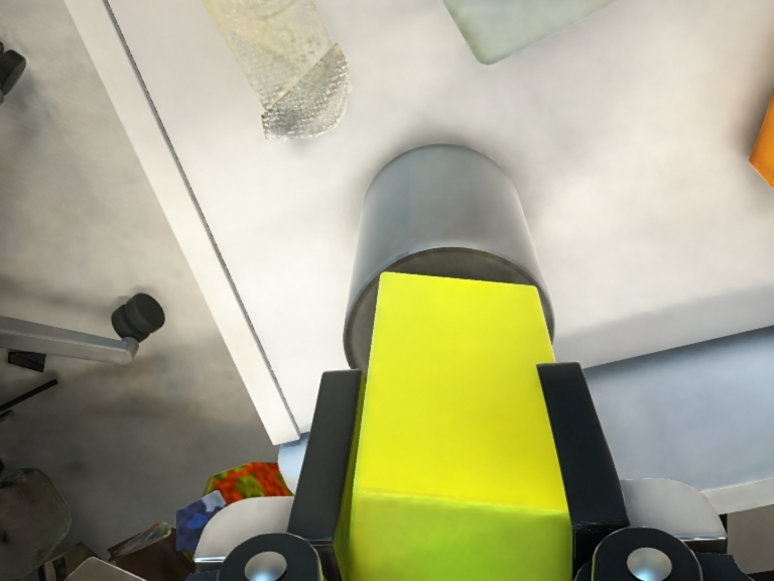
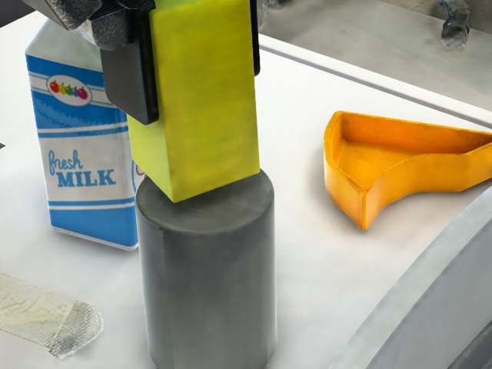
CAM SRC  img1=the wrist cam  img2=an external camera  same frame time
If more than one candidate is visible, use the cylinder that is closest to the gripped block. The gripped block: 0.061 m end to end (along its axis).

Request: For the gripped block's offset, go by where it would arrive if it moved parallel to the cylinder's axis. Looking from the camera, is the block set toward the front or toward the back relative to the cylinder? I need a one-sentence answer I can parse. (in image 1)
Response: It is set toward the front.

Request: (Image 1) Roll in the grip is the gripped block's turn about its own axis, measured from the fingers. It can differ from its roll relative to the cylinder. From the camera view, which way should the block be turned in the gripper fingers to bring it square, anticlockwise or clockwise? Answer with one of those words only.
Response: anticlockwise
